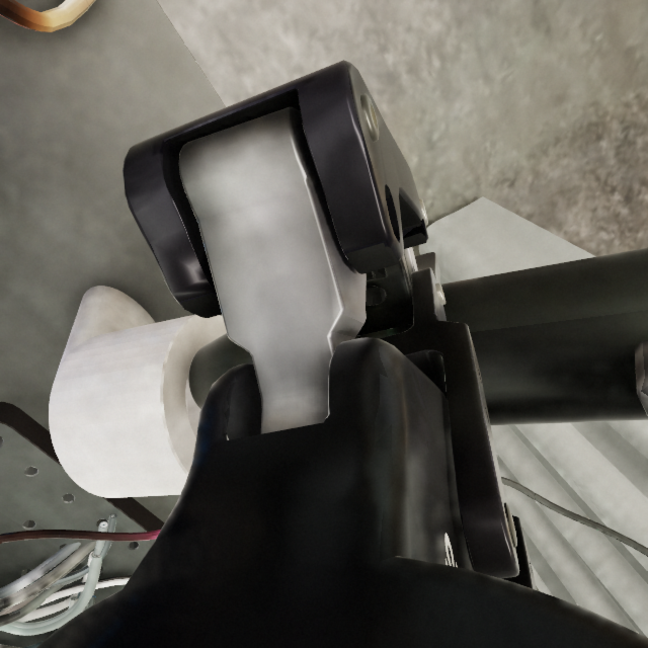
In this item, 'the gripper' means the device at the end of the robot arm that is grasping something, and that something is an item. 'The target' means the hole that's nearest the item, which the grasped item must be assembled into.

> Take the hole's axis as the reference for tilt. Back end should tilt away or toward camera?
away
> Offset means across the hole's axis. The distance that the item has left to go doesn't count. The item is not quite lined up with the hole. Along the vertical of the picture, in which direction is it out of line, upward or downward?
Upward
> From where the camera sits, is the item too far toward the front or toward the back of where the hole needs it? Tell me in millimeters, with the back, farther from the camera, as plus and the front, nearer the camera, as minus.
-7.5 mm
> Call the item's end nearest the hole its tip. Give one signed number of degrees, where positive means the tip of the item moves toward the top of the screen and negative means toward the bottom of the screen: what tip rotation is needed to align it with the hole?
-2.0
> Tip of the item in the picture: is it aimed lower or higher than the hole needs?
higher
